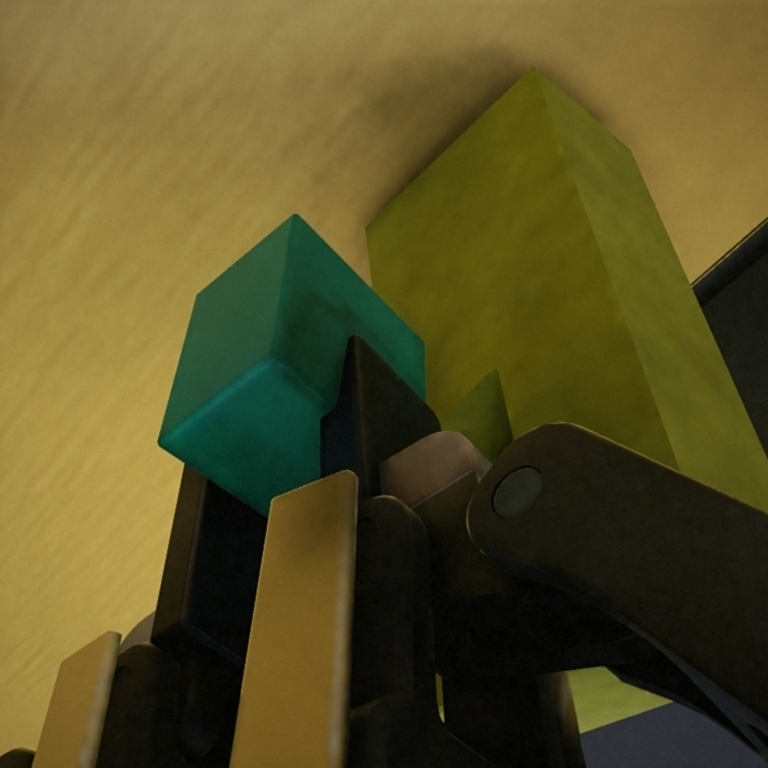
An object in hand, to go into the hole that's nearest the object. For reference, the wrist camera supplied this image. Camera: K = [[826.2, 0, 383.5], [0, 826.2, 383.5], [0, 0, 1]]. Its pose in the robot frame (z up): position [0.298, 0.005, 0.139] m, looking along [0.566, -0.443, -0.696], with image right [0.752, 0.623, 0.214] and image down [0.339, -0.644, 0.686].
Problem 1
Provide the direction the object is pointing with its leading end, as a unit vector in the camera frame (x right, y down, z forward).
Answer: [0.62, 0.55, 0.56]

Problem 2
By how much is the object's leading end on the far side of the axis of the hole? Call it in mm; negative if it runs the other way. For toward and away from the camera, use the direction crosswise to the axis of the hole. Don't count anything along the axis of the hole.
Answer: -2.7

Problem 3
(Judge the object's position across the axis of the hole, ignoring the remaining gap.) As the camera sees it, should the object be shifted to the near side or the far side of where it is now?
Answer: the far side

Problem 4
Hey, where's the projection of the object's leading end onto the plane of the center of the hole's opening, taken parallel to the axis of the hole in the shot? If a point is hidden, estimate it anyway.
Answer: [477, 483]

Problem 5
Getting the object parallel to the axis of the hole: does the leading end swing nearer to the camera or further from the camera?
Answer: Nearer

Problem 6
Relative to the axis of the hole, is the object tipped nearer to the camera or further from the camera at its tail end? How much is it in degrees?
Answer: Nearer, 2°

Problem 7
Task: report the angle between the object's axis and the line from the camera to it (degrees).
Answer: 54°

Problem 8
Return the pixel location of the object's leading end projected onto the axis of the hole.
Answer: [369, 437]

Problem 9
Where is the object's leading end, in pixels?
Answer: [376, 443]

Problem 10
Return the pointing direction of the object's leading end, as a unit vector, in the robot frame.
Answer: [0.97, -0.21, 0.12]

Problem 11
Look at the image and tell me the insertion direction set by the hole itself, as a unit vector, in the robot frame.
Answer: [1.00, 0.00, 0.00]

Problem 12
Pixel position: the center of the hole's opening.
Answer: [468, 477]

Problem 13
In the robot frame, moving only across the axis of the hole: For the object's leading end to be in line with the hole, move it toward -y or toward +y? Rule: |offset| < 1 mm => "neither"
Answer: -y

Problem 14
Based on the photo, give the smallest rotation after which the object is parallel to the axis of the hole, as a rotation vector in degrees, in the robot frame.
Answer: [0, 7, 12]

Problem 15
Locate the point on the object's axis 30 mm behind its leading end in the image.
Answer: [246, 337]

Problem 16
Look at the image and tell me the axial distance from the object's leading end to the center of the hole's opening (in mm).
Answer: 23.9 mm

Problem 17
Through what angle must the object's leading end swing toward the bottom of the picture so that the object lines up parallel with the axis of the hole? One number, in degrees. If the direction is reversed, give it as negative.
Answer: -14
